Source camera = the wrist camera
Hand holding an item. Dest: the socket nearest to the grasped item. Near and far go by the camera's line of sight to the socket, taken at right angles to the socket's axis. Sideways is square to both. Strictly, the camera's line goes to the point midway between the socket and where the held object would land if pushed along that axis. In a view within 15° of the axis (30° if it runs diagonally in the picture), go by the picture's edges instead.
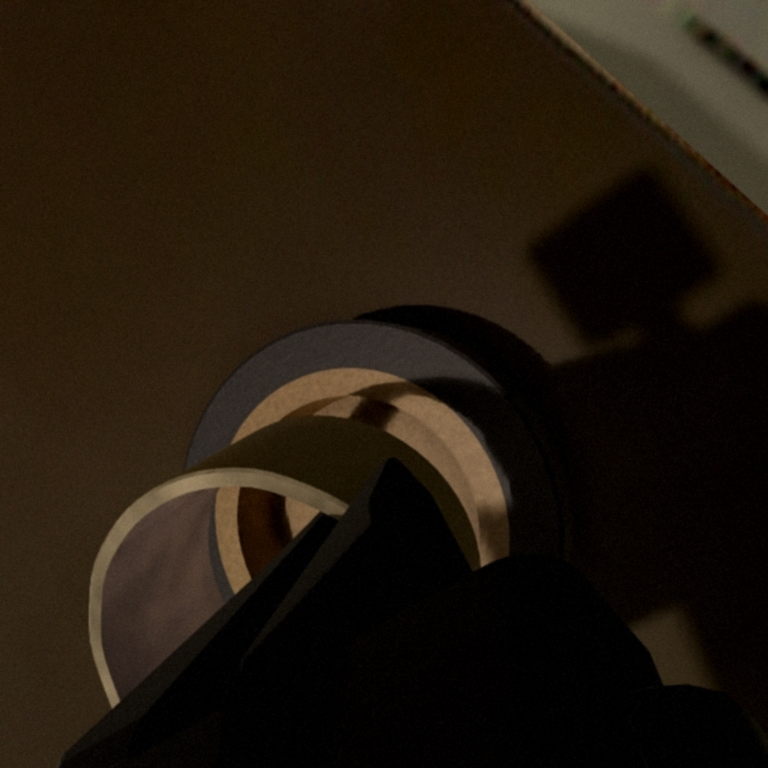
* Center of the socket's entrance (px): (349, 527)
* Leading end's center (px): (330, 561)
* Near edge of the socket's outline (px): (456, 460)
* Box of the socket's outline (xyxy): [237, 396, 479, 658]
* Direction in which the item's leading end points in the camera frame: [0.26, -0.19, 0.95]
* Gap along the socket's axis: 33.7 mm
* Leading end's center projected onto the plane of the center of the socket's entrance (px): (374, 532)
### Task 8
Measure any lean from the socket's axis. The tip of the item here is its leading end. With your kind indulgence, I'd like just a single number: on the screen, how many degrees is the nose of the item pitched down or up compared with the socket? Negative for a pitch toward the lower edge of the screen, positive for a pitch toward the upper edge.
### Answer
+11°
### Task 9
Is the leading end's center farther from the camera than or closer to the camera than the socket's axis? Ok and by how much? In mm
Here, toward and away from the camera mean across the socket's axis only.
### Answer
Closer, 7.0 mm
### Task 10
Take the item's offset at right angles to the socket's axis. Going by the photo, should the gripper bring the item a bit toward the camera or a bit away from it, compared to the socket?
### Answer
A bit away from the camera, 7.0 mm.
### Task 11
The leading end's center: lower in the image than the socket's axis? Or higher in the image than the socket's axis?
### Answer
Lower
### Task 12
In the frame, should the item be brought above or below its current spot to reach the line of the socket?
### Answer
Above
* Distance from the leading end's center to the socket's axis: 9.0 mm
